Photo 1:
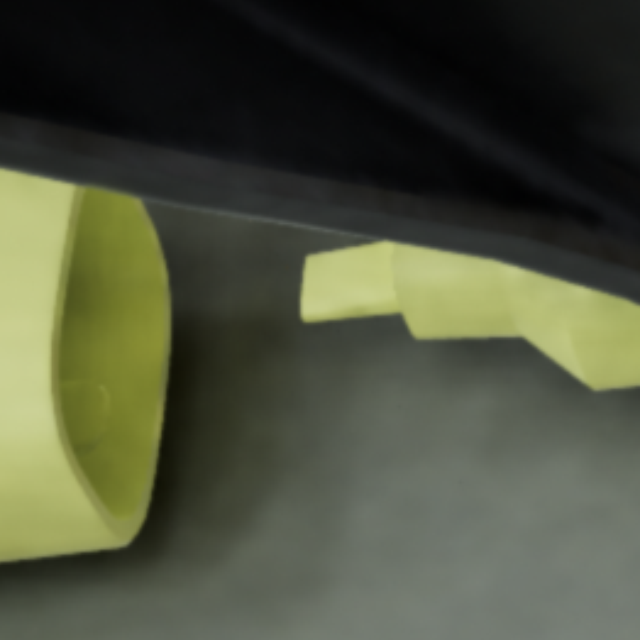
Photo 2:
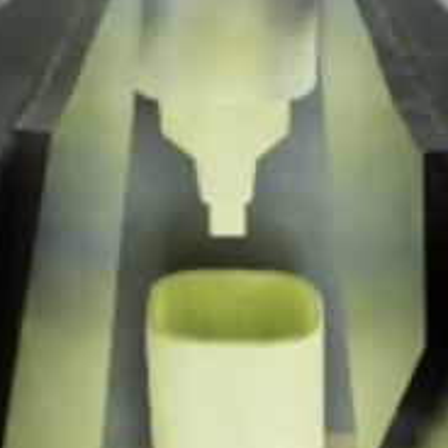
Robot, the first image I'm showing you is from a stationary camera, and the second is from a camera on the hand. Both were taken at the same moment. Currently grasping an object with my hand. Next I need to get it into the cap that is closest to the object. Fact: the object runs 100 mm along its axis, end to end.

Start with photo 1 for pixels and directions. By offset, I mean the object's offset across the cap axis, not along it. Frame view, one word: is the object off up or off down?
up

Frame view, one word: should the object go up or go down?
down

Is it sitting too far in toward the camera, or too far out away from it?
Too far in toward the camera

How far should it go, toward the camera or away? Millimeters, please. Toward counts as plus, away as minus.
-0.9 mm

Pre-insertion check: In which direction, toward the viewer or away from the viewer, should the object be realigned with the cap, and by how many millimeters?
Away from the viewer, 0.9 mm
